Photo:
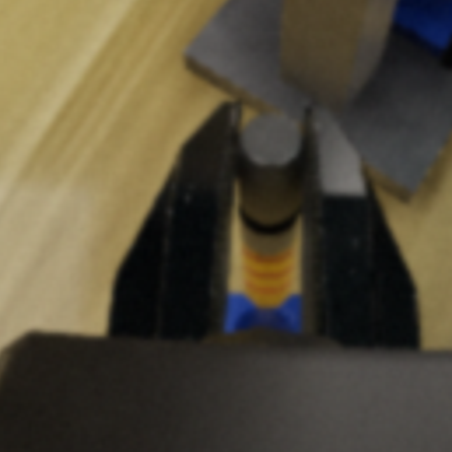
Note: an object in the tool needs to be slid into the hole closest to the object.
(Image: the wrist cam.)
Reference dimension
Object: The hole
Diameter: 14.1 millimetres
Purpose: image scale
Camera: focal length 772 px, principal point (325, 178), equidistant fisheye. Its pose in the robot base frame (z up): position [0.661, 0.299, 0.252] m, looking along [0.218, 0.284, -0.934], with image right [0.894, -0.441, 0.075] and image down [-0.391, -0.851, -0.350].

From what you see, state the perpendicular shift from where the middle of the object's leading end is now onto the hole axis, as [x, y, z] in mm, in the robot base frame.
[-4.6, -7.1, 0.0]
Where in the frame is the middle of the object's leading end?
(267, 285)
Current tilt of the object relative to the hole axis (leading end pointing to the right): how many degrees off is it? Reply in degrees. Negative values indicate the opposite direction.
0
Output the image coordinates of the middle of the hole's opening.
(263, 334)
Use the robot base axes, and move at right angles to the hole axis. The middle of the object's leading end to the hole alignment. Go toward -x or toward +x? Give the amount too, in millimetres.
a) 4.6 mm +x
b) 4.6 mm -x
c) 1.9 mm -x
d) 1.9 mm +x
b
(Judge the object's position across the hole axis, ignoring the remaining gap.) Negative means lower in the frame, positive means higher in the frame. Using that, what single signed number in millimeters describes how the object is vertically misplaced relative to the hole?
+8.4 mm
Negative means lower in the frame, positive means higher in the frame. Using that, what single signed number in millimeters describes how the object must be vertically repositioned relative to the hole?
-8.4 mm
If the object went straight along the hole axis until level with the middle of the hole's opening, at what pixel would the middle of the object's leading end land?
(267, 303)
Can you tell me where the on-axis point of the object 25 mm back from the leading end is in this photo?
(268, 242)
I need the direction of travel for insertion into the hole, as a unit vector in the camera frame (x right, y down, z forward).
[-0.07, 0.35, 0.93]
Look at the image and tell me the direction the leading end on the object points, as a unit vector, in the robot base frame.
[-0.07, -0.14, -0.99]
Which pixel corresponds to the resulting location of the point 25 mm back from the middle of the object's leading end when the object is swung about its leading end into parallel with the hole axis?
(268, 259)
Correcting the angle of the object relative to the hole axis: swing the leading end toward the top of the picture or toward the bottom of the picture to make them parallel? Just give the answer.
Up
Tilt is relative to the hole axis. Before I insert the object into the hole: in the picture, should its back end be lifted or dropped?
Dropped
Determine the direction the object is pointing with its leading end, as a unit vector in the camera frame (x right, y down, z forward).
[-0.07, 0.49, 0.87]
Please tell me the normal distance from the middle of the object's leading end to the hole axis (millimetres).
8.5
